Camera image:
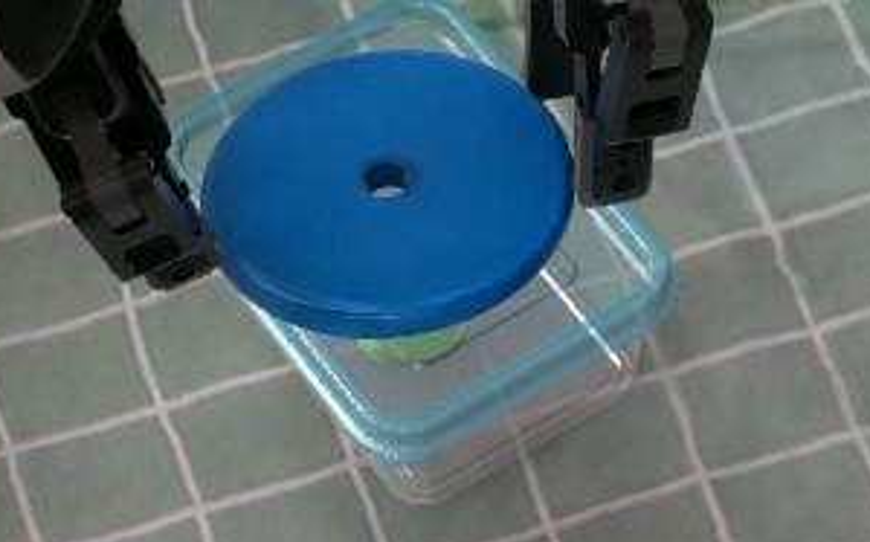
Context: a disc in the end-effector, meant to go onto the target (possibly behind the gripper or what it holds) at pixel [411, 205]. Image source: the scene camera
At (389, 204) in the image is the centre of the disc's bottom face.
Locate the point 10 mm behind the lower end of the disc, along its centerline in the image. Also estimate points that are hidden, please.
(386, 181)
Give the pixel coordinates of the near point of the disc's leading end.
(404, 341)
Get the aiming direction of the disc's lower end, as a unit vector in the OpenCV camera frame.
[0.06, 0.64, 0.76]
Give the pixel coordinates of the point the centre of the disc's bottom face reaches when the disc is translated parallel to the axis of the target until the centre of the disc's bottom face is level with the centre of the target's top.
(391, 221)
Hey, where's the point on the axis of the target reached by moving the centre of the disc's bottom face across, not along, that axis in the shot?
(410, 188)
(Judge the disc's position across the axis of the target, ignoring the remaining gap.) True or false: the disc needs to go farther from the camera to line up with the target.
True
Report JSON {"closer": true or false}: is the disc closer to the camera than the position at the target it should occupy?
{"closer": true}
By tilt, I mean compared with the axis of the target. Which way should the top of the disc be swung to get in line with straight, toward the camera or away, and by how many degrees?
Toward the camera, 7°
